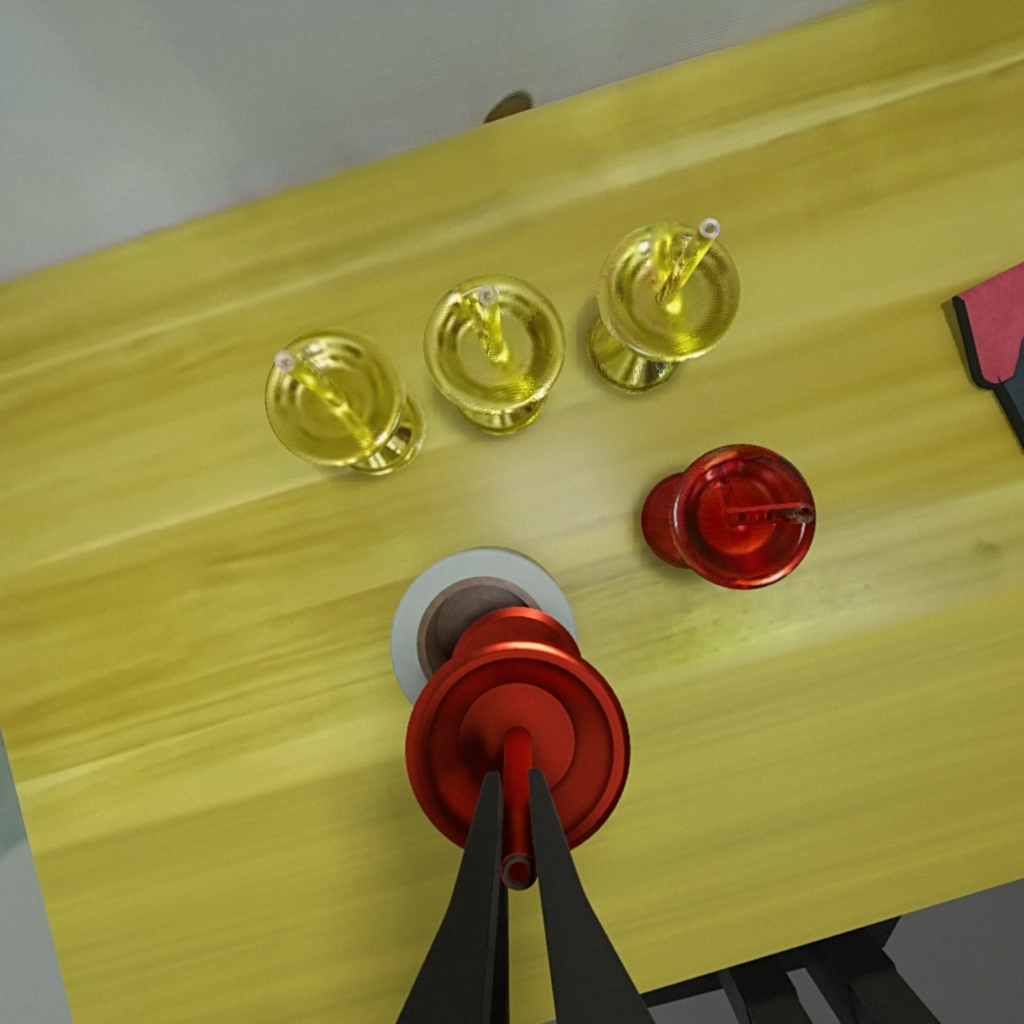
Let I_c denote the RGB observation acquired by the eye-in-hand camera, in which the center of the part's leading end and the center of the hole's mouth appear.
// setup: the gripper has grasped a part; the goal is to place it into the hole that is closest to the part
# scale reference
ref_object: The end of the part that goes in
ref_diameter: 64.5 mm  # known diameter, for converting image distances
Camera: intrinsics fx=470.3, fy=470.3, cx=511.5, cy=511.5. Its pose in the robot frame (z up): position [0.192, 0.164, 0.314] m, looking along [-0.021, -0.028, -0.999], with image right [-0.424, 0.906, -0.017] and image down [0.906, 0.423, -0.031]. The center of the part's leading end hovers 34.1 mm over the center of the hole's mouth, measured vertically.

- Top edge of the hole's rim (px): (483, 584)
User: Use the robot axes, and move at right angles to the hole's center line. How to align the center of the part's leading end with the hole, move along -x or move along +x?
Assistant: +x
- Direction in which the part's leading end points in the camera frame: [0.01, 0.01, 1.00]
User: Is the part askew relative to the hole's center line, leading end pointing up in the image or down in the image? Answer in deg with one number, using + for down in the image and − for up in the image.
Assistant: -1.3
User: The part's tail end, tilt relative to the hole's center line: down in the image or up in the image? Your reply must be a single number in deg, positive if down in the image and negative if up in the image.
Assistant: 1.3
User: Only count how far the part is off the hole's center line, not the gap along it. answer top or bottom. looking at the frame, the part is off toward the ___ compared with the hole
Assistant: bottom
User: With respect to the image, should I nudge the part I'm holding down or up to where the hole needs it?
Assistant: up
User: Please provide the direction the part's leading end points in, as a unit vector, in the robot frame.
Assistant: [-0.02, -0.02, -1.00]
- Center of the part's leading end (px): (516, 673)
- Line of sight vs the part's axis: 18.4°
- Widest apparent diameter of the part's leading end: 134 px
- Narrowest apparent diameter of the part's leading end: 132 px
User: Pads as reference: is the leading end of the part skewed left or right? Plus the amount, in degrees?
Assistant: Right, 0.2°
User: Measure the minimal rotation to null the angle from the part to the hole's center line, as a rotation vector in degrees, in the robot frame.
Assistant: [1, -1, 0]
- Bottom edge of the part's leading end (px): (516, 740)
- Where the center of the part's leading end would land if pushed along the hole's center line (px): (517, 654)
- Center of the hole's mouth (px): (483, 643)
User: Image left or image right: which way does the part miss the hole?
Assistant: Image right
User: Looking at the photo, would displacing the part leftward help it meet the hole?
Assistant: Yes
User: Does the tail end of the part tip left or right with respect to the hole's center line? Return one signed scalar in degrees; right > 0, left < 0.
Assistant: 0.6
